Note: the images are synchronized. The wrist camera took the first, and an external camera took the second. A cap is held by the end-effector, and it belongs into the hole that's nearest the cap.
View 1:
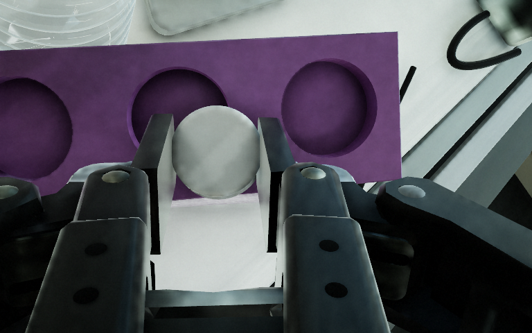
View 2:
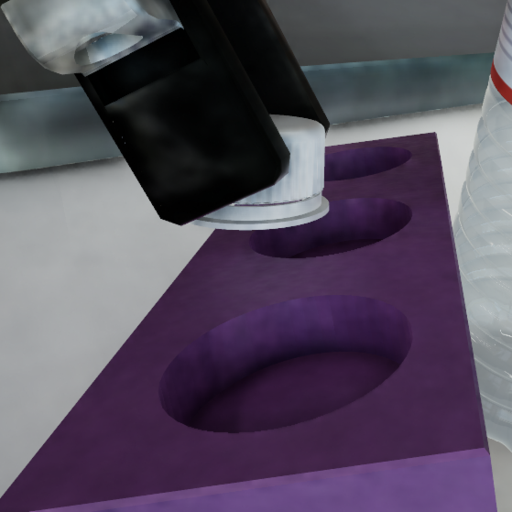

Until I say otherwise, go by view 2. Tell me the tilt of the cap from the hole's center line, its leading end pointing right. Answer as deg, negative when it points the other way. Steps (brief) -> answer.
Leading end at (253,211)
10 mm back along its center line: (253,157)
If it were straight, that would be at (242,158)
The difference has a component of 10.8 px right
At about 5.77 px/mm, that's 10.8 / 5.77 = 1.9 mm
Its rear end leans asin(1.9 / 10) = 11° that way, so its leading end points left
Final answer: -11
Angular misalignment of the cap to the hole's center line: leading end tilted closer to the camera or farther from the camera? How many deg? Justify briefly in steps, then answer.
If it were straight, the cap would be seen about 74° from end-on
It's seen about 75° from end-on
Its rear end leans 75 - 74 = 1° farther from the camera, so its leading end points closer to the camera
Final answer: Closer, 1°
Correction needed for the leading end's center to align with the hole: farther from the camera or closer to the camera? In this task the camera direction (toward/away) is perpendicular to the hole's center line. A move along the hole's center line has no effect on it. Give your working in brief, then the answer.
Leading end at (253,211), hole at (331,224)
Gap along the axis ≈ 8.5 mm
Pushed straight in, it lands at (262,253)
Its miss has a component of 14.2 px closer to the camera
Scale that way ≈ 1.69 px/mm
Offset = 14.2 / 1.69 = 8.4 mm
Final answer: Farther
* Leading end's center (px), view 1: (218,155)
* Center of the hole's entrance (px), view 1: (179,118)
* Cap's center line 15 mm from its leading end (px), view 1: (216,150)
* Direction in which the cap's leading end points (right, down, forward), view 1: [-0.06, 0.05, 1.00]
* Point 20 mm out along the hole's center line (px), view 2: (314,128)
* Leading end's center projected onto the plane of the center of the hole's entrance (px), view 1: (217,152)
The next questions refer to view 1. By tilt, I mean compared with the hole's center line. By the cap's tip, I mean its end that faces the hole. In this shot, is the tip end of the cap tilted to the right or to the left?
It's tilted to the right.
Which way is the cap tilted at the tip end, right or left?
Right
